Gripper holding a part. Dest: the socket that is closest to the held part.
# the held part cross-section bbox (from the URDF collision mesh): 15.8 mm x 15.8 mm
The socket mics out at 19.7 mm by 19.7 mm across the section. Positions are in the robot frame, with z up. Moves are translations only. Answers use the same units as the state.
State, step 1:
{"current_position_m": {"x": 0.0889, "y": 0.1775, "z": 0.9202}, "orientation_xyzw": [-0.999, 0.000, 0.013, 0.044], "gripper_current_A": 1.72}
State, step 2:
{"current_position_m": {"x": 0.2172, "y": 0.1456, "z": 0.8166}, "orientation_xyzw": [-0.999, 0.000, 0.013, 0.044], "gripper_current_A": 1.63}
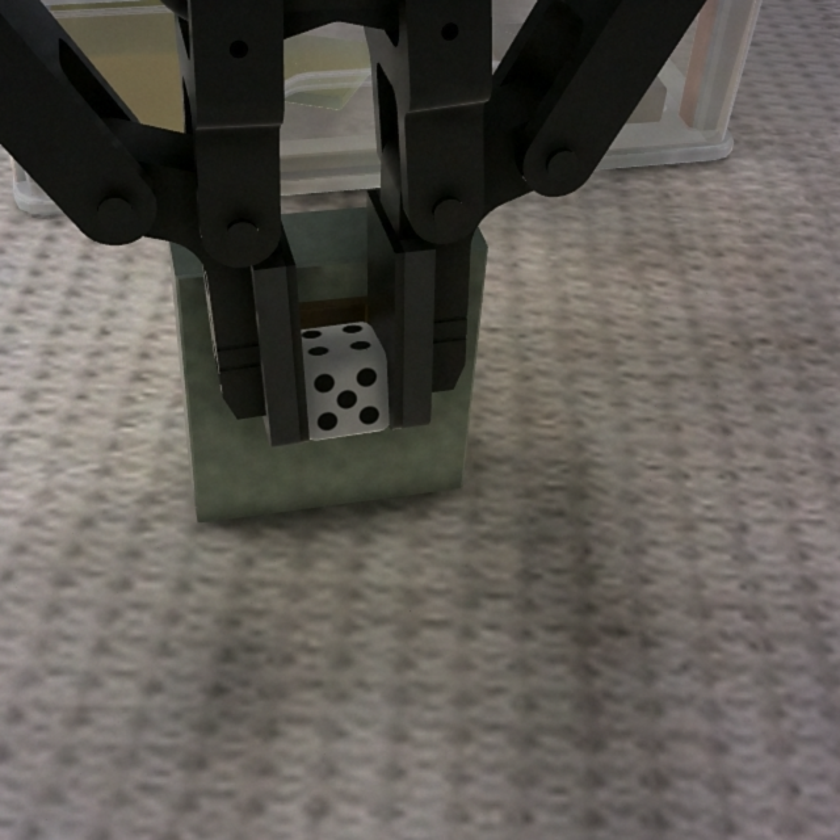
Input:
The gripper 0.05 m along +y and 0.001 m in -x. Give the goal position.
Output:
{"x": 0.2162, "y": 0.1956, "z": 0.8166}

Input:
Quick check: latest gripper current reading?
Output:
1.63 A
